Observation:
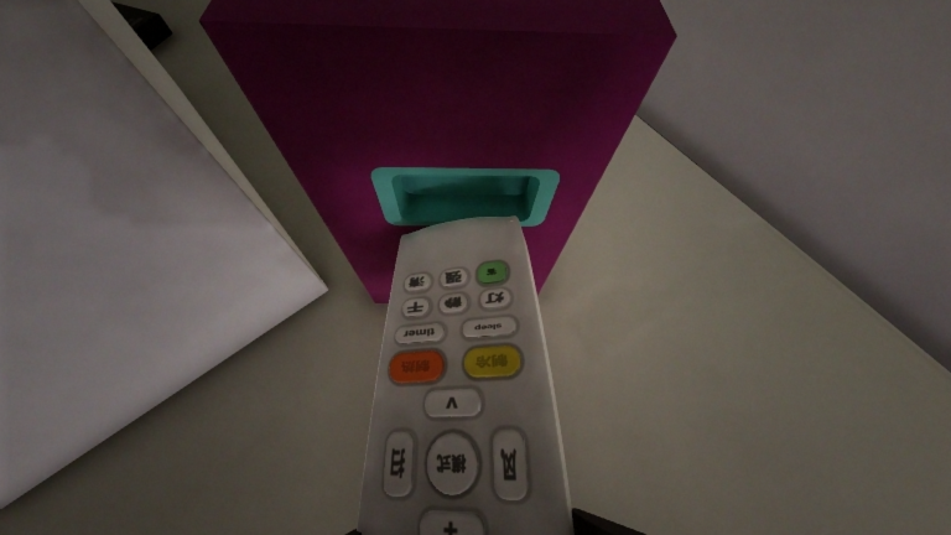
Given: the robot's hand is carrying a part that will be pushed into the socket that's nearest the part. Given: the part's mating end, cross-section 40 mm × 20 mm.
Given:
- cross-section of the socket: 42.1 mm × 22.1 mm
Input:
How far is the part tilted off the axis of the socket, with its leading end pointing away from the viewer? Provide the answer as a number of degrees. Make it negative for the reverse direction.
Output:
-2

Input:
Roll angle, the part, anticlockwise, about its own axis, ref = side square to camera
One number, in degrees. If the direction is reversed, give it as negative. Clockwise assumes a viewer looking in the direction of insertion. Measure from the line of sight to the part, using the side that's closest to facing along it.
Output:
17

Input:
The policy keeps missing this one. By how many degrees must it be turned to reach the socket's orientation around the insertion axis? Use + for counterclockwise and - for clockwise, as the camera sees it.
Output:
-18°

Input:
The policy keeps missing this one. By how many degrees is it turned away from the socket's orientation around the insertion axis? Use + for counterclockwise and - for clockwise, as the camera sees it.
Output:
18°

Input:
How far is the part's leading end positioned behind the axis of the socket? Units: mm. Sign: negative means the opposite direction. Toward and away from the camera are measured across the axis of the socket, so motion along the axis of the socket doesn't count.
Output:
12

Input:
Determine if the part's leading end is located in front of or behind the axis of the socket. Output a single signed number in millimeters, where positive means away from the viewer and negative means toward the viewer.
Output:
12

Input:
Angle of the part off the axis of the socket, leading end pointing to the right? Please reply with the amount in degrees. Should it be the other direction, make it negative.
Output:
0
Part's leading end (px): (464, 232)
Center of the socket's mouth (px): (466, 200)
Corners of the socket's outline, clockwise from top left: (389, 174), (542, 176), (528, 221), (401, 221)
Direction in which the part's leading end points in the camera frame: [-0.02, -0.90, 0.43]
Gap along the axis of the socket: 4 mm
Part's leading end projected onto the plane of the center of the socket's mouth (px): (464, 223)
